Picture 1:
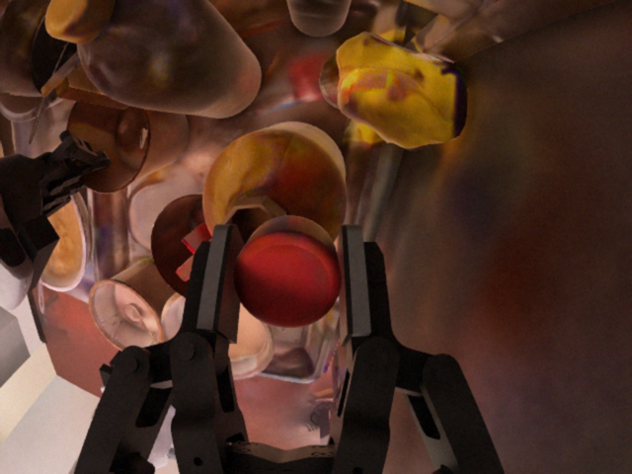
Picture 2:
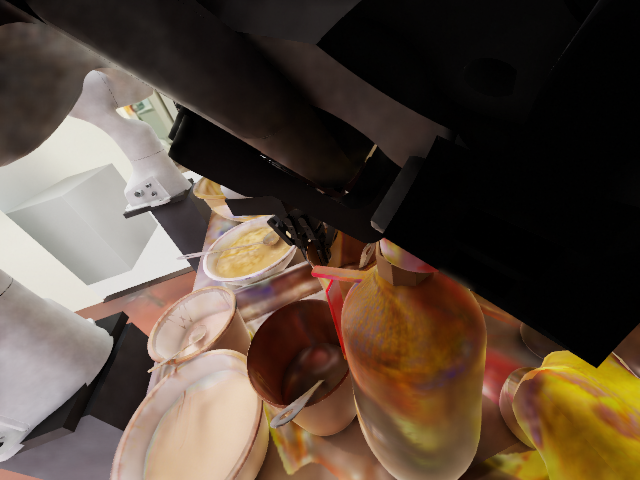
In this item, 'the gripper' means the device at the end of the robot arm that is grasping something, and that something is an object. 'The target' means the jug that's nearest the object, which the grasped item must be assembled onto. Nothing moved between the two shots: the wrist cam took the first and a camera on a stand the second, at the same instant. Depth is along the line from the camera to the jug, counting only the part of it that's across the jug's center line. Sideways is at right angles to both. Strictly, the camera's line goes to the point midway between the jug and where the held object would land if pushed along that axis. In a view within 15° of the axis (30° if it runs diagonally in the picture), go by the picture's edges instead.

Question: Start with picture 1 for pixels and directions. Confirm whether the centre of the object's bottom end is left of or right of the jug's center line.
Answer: Right
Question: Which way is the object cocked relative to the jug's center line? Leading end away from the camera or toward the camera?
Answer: Away
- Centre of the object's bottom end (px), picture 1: [290, 260]
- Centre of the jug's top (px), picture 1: [251, 237]
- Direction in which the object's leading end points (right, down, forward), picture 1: [-0.02, -0.30, 0.95]
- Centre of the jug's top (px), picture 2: [402, 246]
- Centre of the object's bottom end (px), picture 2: [420, 246]
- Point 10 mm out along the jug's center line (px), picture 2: [401, 231]
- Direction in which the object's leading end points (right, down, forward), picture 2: [0.20, 0.79, 0.58]
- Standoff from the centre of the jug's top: 13.0 mm
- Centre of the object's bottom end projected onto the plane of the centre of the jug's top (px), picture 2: [420, 267]
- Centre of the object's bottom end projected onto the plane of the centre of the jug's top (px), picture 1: [293, 247]
